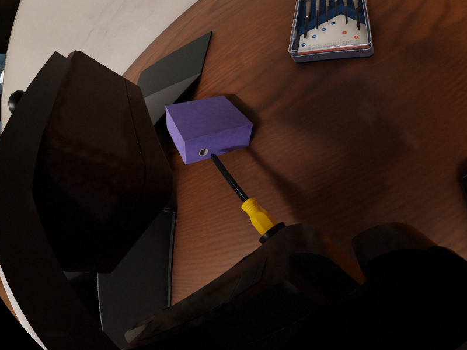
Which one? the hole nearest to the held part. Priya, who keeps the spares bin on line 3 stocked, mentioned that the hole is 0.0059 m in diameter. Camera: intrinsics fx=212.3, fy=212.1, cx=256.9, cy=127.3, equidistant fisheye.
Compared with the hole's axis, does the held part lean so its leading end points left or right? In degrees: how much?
1° left

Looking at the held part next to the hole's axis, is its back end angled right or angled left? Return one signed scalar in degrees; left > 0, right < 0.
-1

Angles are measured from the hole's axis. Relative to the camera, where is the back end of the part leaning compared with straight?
Away from the camera

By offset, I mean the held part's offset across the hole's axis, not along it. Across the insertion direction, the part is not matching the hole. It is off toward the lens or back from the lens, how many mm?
Back from the lens, 2.8 mm.

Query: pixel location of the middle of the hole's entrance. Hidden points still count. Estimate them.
(203, 152)

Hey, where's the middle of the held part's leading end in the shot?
(211, 154)

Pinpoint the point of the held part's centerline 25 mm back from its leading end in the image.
(229, 178)

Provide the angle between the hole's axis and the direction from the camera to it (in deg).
48

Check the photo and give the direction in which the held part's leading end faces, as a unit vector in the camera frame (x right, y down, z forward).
[-0.59, -0.57, 0.58]

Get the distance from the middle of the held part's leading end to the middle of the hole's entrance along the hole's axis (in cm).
0.36

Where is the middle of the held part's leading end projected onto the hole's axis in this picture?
(205, 155)

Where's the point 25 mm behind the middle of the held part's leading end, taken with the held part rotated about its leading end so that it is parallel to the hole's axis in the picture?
(228, 177)

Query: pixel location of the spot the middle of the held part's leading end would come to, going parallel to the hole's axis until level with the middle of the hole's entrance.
(209, 151)
